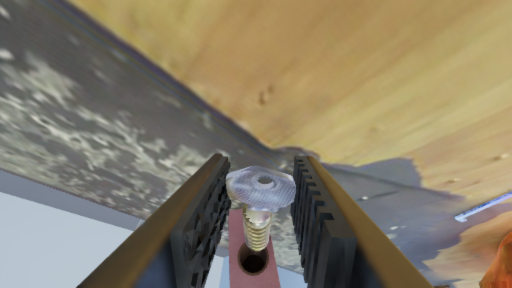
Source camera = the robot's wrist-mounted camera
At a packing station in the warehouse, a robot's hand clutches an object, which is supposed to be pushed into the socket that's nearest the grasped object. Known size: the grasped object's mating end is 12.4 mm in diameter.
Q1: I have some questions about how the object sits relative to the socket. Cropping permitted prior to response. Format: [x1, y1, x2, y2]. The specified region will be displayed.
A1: [210, 158, 340, 288]
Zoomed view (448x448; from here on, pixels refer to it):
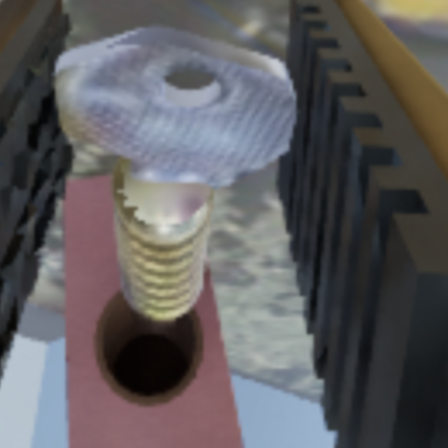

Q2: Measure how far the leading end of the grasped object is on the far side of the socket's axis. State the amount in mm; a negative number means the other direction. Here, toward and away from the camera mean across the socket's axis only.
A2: 1.4

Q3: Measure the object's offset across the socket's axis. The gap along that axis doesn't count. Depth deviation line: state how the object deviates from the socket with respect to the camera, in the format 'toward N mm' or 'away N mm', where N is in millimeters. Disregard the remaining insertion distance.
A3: away 1.4 mm

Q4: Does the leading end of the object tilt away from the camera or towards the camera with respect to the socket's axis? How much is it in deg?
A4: 0°

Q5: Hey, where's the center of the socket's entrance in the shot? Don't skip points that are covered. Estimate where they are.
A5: (149, 338)

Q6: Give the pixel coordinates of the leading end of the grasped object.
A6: (161, 277)

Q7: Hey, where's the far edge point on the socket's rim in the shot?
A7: (147, 287)

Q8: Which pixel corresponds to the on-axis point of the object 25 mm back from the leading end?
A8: (162, 194)

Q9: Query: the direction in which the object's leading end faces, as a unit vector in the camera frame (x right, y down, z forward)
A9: [0.00, 0.75, 0.66]

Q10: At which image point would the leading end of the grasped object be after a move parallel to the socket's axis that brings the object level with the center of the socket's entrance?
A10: (161, 329)

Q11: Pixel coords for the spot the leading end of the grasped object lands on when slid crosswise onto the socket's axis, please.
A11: (146, 288)
